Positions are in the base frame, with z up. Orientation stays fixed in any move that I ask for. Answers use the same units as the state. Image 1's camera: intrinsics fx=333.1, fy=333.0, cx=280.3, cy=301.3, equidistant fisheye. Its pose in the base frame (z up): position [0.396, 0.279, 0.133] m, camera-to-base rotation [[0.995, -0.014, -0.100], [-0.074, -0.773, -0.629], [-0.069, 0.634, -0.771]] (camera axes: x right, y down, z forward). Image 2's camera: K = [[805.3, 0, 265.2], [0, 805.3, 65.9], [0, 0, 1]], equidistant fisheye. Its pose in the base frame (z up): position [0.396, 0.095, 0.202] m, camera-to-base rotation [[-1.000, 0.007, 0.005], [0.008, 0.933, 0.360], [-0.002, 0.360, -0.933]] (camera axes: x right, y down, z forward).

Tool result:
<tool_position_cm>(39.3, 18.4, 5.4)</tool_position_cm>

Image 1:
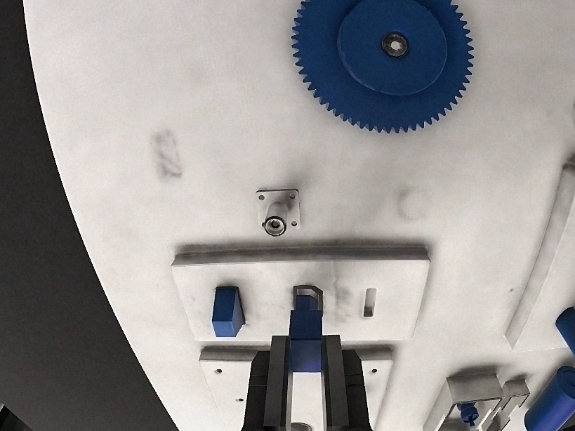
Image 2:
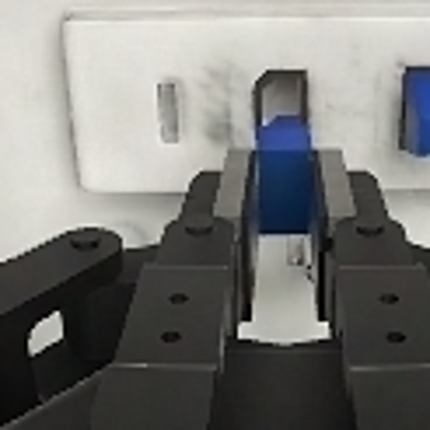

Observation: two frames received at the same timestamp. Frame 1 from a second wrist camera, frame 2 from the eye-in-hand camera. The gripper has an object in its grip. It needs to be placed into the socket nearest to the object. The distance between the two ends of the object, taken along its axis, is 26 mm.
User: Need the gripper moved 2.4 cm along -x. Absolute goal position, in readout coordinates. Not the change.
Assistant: (36.9, 18.4, 5.4)
